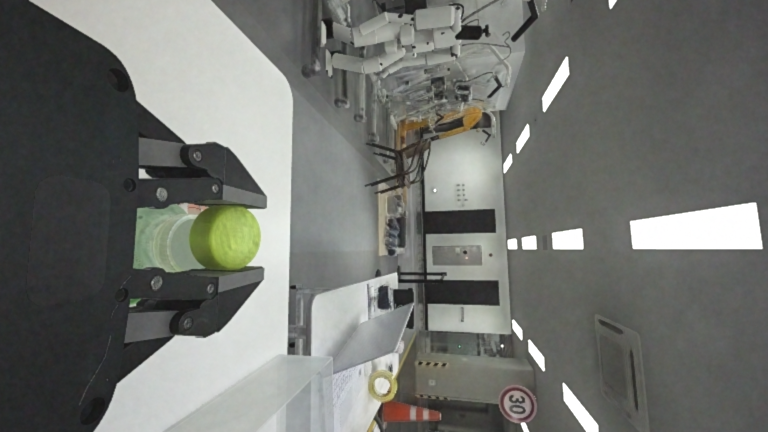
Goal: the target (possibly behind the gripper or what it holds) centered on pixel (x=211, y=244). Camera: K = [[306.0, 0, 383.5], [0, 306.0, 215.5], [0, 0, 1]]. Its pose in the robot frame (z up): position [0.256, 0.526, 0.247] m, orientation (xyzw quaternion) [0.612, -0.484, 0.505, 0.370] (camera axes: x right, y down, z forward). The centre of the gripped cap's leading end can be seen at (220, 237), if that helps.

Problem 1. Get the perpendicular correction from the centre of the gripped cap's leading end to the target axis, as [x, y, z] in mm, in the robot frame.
[-3.0, -2.7, 0.0]
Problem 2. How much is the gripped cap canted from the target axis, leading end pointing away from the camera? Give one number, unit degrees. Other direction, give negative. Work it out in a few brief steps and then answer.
If it were straight, the gripped cap would be seen about 49° from end-on
It's seen about 39° from end-on
Its back end leans 49 - 39 = 10° toward the camera, so its leading end points away from the camera
Answer: +10
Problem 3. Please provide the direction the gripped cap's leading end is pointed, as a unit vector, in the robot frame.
[0.05, -0.17, -0.98]
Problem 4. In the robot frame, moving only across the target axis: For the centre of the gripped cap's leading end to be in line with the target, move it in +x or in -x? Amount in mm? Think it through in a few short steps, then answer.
Move down in the image ≈ 3.4 mm, along [-0.98, -0.19, 0.00]
Move away from the camera ≈ 2.1 mm, along [0.19, -0.98, 0.00]
x: 3.4 × -0.98 + 2.1 × 0.19 = -2.9 mm
Answer: 2.9 mm -x
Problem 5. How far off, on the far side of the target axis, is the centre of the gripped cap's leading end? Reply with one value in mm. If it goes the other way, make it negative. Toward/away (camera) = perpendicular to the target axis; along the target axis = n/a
-2.1
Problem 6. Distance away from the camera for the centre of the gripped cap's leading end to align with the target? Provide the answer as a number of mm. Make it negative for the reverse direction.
+2.1
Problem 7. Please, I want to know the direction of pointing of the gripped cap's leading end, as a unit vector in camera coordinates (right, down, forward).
[-0.92, 0.03, 0.38]
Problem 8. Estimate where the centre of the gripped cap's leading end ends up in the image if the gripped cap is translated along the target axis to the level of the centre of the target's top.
(208, 237)
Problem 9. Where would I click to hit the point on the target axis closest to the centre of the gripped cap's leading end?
(223, 244)
